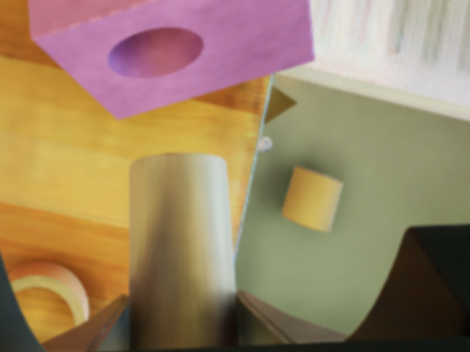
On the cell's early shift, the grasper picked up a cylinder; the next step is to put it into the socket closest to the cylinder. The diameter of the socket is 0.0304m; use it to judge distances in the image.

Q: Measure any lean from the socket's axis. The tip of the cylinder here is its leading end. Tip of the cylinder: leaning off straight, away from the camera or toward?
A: Toward
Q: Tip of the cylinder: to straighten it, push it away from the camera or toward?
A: Away
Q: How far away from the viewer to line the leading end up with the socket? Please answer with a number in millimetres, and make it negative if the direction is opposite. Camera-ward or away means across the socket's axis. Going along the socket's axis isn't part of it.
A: -12
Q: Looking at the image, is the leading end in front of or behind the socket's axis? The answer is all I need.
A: Behind
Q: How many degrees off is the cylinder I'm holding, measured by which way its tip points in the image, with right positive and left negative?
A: 10°
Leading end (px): (177, 162)
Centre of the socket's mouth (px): (156, 54)
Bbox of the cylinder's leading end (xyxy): [129, 151, 225, 172]
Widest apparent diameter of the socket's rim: 98 px
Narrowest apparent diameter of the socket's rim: 48 px
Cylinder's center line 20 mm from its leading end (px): (180, 234)
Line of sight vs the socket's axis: 61°
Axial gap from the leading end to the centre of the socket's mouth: 31 mm
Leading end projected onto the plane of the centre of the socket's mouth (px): (158, 72)
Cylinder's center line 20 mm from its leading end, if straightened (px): (192, 231)
